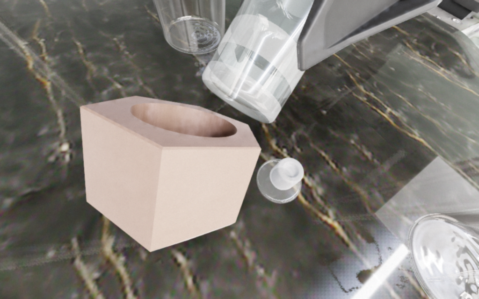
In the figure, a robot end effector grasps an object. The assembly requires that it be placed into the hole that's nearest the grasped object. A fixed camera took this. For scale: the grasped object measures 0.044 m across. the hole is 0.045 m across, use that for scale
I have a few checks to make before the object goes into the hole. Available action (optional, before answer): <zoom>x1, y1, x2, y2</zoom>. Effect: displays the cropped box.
<zoom>110, 0, 370, 260</zoom>
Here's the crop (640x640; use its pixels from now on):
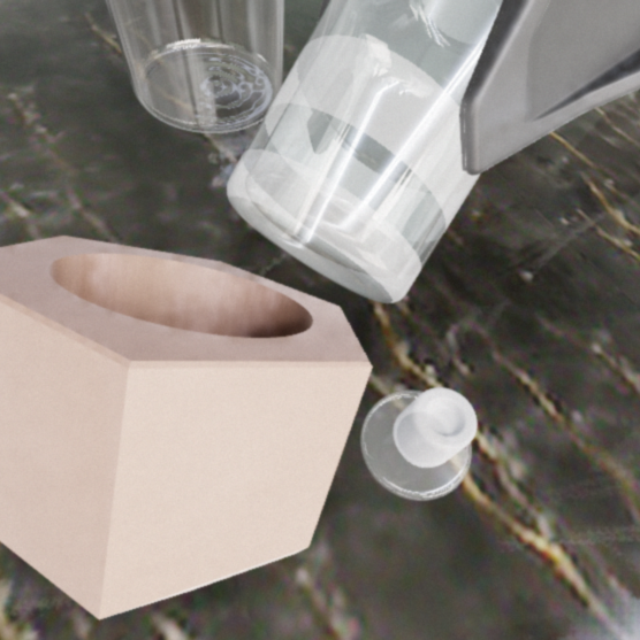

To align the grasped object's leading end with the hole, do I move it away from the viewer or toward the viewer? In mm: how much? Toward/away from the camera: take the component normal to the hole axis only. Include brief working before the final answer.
Leading end at [310, 256], hole at [195, 289]
Gap along the axis ≈ 9.7 mm
Pushed straight in, it lands at [299, 298]
Its miss has a component of 16.2 px away from the viewer
Scale that way ≈ 1.13 px/mm
Offset = 16.2 / 1.13 = 14.3 mm
Answer: 14.3 mm toward

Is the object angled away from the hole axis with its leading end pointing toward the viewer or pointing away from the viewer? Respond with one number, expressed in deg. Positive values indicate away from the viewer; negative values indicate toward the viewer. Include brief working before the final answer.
If it were straight, the object would be seen about 84° from end-on
It's seen about 98° from end-on
Its back end leans 98 - 84 = 14° away from the viewer, so its leading end points toward the viewer
Answer: -14

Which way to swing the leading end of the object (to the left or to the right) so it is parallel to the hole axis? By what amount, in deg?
18 degrees right

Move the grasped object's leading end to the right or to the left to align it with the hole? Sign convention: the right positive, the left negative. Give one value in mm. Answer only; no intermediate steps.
-20.6

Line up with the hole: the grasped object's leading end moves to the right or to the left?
Left
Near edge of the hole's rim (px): [165, 325]
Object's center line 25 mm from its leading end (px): [371, 154]
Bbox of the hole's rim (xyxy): [48, 253, 313, 337]
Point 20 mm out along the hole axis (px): [214, 174]
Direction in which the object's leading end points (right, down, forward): [-0.52, 0.85, 0.07]
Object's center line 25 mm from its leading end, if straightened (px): [344, 130]
